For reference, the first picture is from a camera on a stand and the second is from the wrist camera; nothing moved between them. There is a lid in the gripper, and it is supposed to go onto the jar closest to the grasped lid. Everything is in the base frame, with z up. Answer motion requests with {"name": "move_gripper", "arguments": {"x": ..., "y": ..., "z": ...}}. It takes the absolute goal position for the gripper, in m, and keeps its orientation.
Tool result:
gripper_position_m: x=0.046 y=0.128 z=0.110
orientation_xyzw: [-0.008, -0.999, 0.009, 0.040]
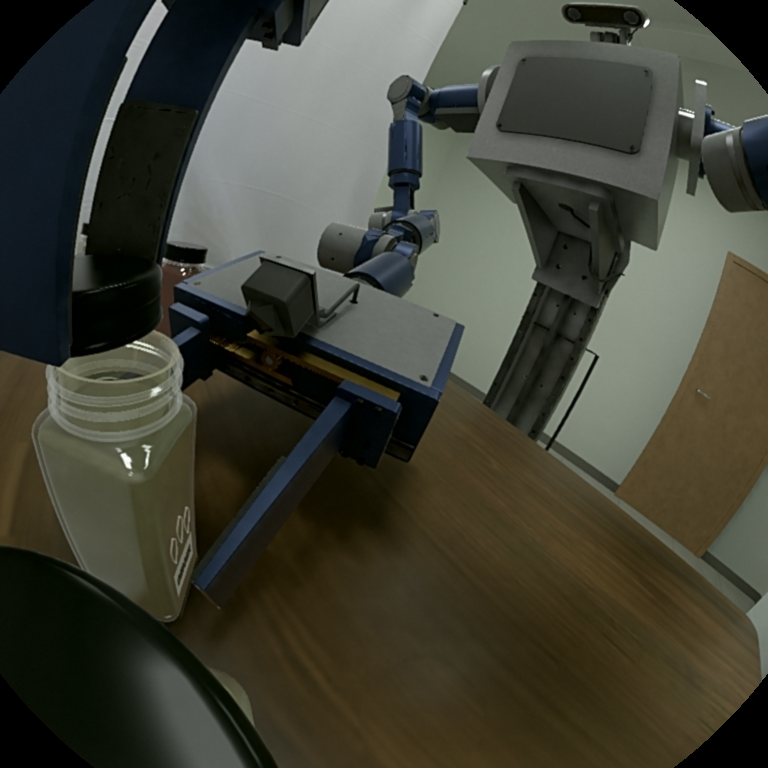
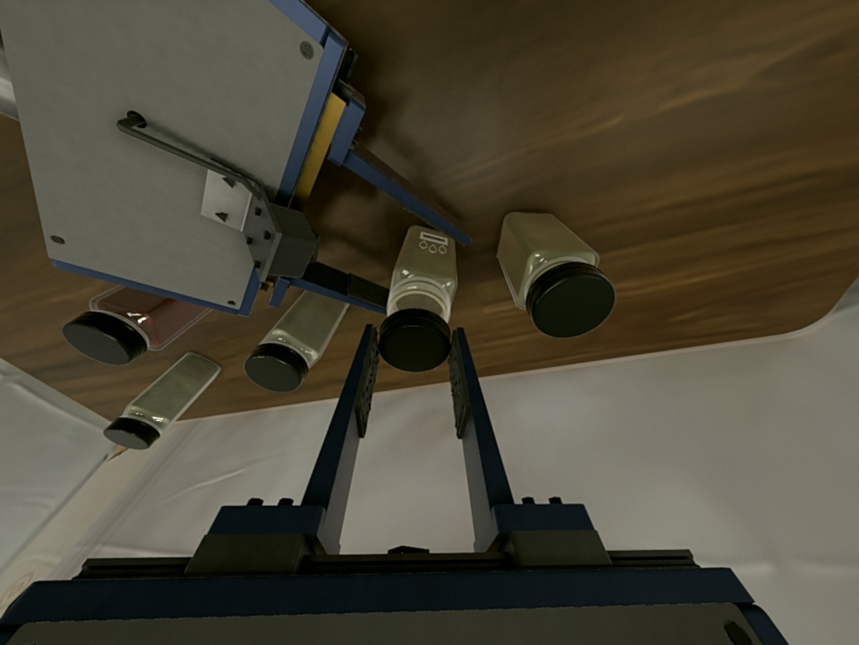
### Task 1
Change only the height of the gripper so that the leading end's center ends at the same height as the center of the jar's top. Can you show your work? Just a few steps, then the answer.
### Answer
Now at x=0.046 y=0.128 z=0.110
Move by x=0.000 y=0.000 z=-0.005
x: 0.046 + 0.000 = 0.046
y: 0.128 + 0.000 = 0.128
z: 0.110 - 0.005 = 0.105
Answer: {"name": "move_gripper", "arguments": {"x": 0.046, "y": 0.128, "z": 0.105}}
